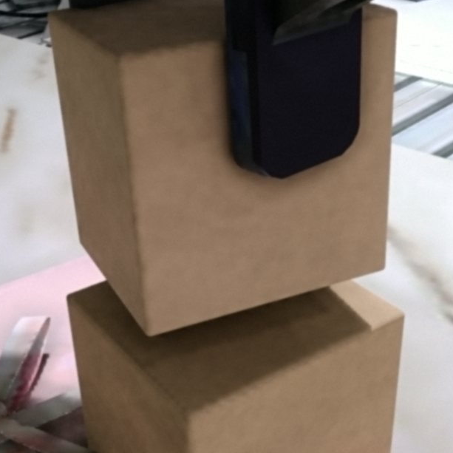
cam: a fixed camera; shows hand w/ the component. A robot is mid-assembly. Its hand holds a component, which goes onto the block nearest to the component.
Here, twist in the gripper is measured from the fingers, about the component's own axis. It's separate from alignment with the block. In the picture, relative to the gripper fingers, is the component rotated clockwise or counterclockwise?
It's rotated clockwise.

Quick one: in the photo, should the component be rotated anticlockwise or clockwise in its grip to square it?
It should be rotated anticlockwise in its grip.

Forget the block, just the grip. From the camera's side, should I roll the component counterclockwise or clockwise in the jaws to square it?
counterclockwise

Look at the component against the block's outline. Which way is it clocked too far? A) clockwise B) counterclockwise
A

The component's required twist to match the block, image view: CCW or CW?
CCW

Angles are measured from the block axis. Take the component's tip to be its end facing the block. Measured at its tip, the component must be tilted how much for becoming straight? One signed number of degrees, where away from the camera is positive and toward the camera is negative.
+3.0°

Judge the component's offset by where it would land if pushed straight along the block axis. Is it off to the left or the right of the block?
left

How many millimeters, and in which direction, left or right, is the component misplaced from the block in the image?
0.8 mm, left

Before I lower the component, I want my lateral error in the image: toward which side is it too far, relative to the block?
The left.
